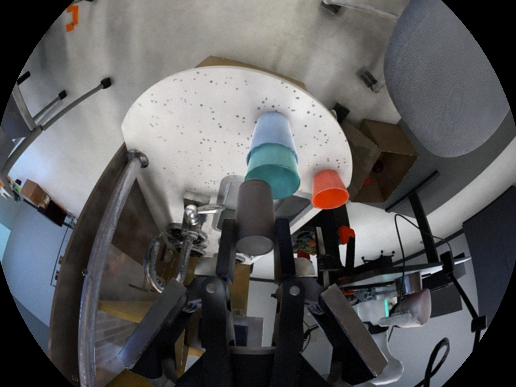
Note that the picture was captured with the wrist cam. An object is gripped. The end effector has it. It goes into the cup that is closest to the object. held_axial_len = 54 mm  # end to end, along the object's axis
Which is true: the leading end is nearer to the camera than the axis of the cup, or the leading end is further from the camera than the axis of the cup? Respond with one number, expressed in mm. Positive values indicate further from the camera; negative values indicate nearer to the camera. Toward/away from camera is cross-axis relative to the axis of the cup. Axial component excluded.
-3.0
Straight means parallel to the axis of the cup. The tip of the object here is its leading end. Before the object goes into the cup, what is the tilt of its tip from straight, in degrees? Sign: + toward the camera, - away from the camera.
-14°
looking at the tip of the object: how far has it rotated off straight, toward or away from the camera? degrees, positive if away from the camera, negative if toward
+14°
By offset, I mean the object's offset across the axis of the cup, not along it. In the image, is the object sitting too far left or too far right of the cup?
Left
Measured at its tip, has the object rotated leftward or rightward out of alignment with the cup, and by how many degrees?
Leftward, 4°
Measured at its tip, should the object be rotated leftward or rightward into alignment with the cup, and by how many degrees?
Rightward, 4°
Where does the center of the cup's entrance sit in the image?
(272, 183)
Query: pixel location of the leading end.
(255, 189)
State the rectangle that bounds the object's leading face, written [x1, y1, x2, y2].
[239, 177, 270, 200]
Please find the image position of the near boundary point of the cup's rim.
(274, 165)
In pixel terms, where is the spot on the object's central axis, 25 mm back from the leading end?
(255, 212)
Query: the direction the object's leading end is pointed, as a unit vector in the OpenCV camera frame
[-0.01, -0.66, 0.75]
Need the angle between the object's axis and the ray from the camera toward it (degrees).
40
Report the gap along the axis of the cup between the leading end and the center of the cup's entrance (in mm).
9.5
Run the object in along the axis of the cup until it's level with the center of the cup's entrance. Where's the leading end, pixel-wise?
(256, 180)
